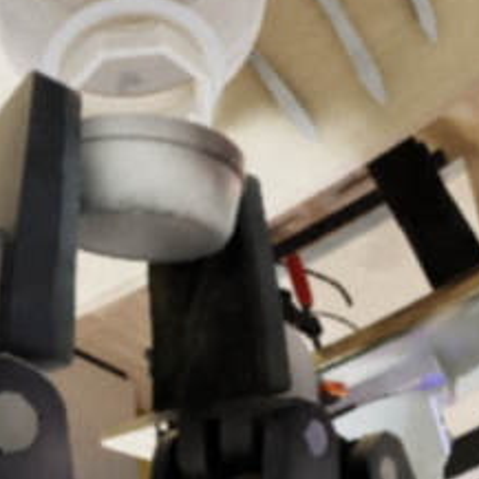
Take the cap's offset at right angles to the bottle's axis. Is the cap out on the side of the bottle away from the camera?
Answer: Yes
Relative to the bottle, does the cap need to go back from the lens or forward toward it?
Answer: Forward toward the lens, 3.7 mm.
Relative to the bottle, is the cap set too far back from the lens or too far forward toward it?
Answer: Too far back from the lens, 3.7 mm.
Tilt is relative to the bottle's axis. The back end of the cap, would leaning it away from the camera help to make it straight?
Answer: No
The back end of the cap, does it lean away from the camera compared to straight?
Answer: Yes
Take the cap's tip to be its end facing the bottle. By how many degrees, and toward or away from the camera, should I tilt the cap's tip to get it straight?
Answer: 22 degrees, away from the camera.
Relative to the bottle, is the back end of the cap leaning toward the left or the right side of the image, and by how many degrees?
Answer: Toward the left side, 11 degrees
